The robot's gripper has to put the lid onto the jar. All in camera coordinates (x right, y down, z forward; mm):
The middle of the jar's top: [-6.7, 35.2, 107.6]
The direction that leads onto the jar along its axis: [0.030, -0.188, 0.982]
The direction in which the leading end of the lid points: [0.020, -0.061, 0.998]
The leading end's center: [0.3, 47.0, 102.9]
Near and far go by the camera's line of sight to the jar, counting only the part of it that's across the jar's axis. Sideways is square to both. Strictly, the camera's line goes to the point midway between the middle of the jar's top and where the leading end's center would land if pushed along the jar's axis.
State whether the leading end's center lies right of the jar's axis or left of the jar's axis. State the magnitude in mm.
right, 8.3 mm
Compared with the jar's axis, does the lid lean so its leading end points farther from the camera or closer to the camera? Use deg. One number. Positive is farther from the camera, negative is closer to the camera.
+7.4
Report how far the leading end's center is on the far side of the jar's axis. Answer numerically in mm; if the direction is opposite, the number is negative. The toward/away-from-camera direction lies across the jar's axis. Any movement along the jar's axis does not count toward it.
+9.9
